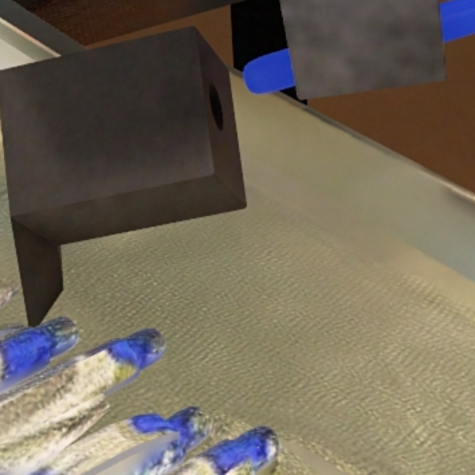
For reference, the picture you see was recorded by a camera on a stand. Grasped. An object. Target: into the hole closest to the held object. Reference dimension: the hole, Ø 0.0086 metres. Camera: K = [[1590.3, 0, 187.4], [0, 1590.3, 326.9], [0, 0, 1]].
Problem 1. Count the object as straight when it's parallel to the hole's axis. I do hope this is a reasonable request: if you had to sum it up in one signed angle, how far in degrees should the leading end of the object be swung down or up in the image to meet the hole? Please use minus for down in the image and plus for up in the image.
+4°
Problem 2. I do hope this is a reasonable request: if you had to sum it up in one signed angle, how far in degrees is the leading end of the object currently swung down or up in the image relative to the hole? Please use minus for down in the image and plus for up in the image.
-4°
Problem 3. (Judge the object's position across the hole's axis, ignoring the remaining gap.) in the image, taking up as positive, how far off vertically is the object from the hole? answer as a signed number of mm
+3.3 mm
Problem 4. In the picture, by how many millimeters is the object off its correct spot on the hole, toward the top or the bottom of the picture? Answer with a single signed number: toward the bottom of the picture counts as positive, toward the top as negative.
-3.3 mm
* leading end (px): [246, 80]
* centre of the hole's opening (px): [216, 106]
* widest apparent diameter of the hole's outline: 50 px
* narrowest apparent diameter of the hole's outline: 10 px
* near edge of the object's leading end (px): [242, 81]
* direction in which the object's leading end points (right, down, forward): [-0.93, 0.23, 0.27]
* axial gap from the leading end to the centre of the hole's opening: 0.60 cm
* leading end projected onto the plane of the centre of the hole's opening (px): [212, 87]
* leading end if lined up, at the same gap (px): [249, 99]
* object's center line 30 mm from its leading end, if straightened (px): [417, 42]
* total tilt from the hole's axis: 4 degrees
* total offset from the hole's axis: 0.33 cm
